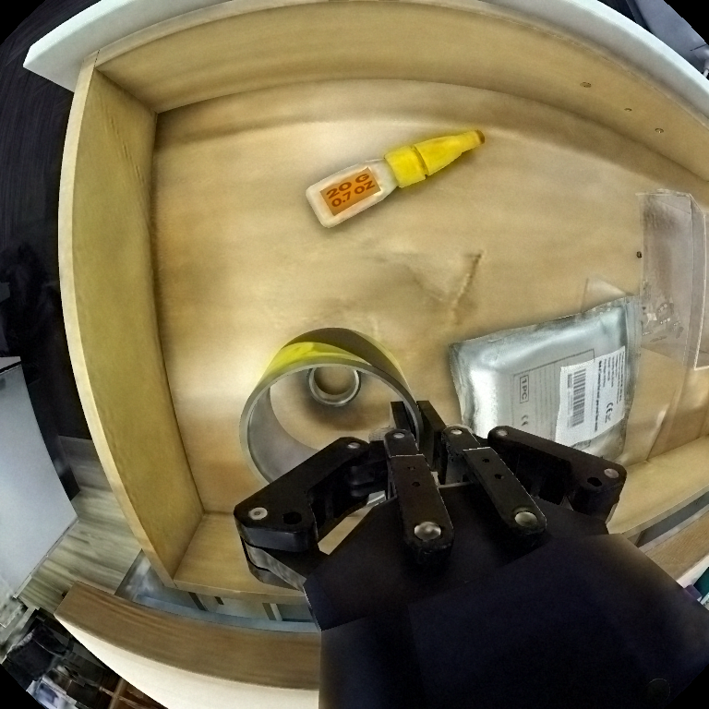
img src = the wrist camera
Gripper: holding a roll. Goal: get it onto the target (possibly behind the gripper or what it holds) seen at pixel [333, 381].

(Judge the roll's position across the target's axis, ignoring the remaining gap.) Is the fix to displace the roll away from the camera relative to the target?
No
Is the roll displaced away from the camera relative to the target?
Yes
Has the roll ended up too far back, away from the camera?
Yes
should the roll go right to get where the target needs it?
no
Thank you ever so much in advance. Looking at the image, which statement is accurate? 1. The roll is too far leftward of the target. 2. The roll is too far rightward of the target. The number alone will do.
2
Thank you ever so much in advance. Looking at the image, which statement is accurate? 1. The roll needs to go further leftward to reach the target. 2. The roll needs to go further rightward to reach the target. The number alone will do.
1
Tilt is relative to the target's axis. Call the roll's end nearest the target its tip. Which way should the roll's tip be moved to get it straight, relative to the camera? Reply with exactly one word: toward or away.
away
